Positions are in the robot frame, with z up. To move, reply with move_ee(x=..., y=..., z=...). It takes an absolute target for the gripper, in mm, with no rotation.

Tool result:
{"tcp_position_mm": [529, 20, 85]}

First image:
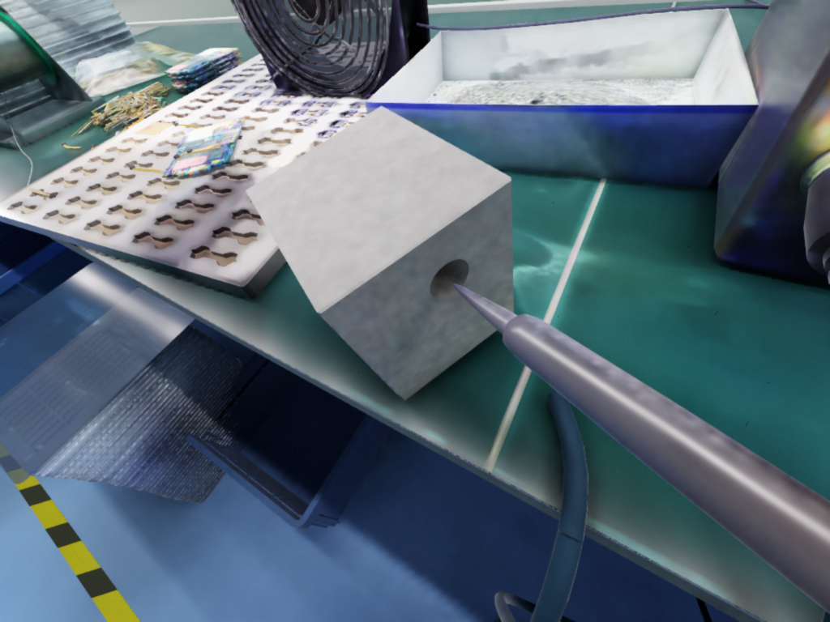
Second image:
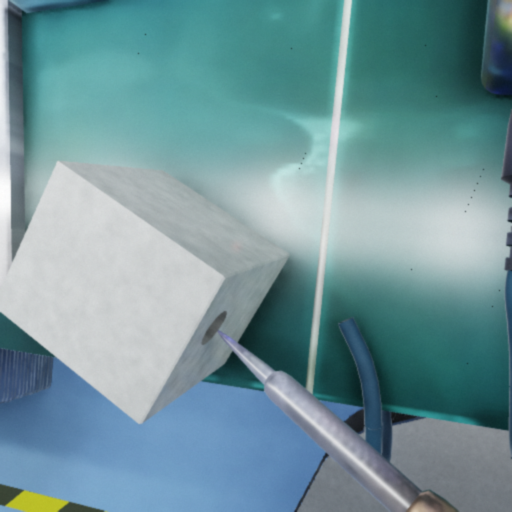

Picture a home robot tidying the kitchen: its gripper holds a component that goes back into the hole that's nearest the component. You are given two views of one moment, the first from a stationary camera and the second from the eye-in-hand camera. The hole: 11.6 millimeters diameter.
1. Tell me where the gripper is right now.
[529, 20, 85]
